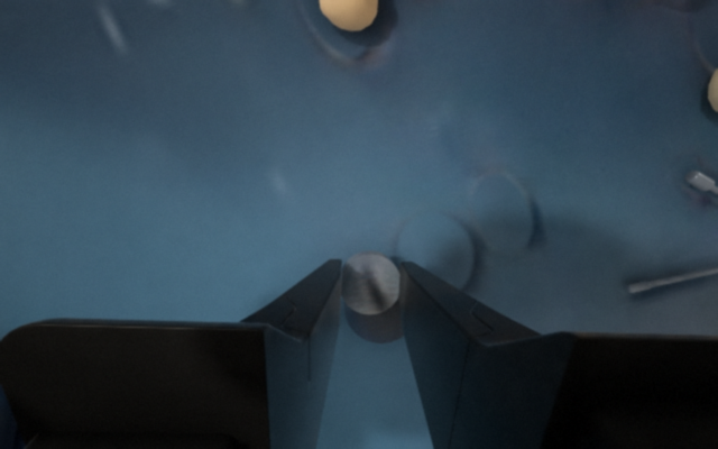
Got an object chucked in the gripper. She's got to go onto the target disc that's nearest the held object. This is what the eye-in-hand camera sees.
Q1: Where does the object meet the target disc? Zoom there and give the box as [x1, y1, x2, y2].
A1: [210, 160, 480, 430]
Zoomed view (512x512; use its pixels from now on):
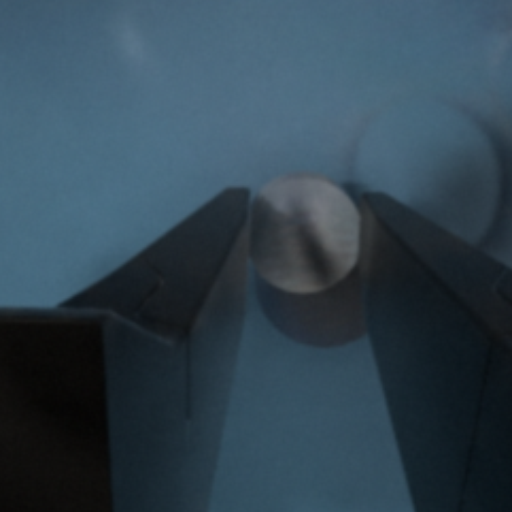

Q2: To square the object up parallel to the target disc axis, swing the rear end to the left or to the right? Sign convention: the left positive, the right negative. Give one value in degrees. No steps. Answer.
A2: 0

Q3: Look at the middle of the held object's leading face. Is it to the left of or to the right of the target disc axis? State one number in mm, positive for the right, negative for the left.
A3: -1.9

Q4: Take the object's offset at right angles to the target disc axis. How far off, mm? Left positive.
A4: 1.9 mm

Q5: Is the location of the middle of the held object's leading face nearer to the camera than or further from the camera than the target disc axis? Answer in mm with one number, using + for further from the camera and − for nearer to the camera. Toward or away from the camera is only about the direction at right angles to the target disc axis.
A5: -17.2

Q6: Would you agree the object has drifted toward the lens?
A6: Yes

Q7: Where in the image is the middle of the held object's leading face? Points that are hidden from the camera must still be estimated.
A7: [301, 226]

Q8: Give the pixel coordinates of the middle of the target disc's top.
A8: [325, 278]

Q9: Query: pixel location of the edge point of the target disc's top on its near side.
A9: [308, 210]

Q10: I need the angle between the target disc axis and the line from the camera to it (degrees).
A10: 20 degrees

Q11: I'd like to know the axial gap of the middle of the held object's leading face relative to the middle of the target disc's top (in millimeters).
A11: 19.1 mm

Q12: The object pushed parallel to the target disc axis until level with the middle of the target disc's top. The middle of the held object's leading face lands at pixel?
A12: [296, 203]

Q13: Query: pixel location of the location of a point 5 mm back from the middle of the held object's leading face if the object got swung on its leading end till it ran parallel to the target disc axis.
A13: [303, 233]
